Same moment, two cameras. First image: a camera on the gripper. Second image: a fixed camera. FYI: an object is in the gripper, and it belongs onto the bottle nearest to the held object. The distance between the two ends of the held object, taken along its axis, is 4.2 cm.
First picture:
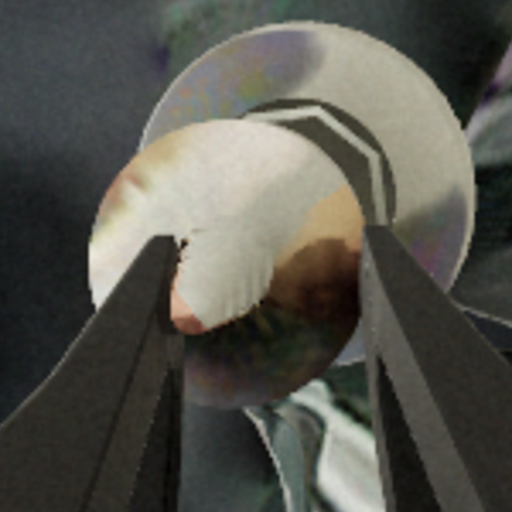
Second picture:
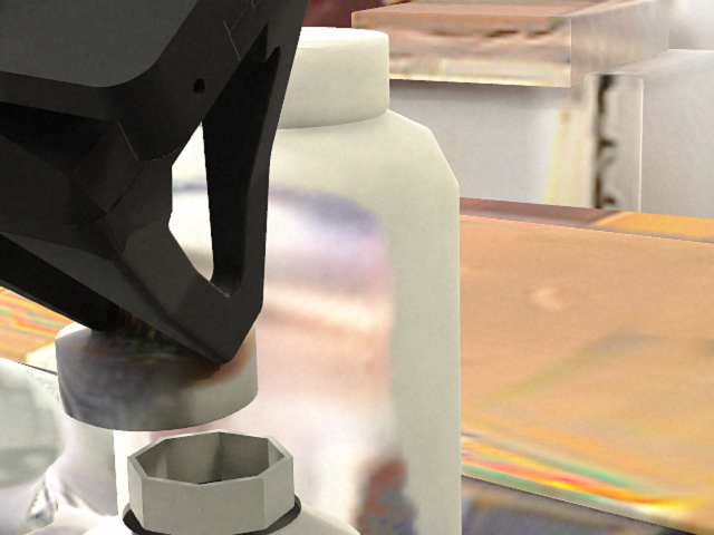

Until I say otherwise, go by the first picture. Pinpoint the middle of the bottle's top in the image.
(291, 202)
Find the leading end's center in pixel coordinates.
(238, 247)
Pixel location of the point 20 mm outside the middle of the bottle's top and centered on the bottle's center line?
(283, 213)
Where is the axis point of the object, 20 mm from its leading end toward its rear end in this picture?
(220, 272)
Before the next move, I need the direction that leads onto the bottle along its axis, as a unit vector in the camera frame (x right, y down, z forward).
[0.08, 0.12, 0.99]
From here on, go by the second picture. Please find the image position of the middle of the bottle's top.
(209, 456)
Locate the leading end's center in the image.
(159, 397)
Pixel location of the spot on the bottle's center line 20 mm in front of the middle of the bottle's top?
(205, 356)
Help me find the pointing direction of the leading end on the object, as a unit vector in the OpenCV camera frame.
[0.03, 0.96, 0.27]
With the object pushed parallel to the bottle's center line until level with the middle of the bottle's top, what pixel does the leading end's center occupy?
(162, 459)
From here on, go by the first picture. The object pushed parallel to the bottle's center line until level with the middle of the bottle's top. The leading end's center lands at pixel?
(248, 237)
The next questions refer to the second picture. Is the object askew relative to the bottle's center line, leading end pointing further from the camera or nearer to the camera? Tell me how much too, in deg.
Further, 2 deg
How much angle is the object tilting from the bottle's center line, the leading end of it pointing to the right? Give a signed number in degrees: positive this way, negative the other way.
1
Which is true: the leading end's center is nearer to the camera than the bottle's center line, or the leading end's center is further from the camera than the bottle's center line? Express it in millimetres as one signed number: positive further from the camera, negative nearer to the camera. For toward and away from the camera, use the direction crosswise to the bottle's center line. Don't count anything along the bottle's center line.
-0.1
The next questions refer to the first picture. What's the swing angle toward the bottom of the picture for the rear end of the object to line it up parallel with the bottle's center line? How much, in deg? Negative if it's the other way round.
-2
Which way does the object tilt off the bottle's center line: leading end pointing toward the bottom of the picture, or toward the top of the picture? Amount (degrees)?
Up, 2 deg
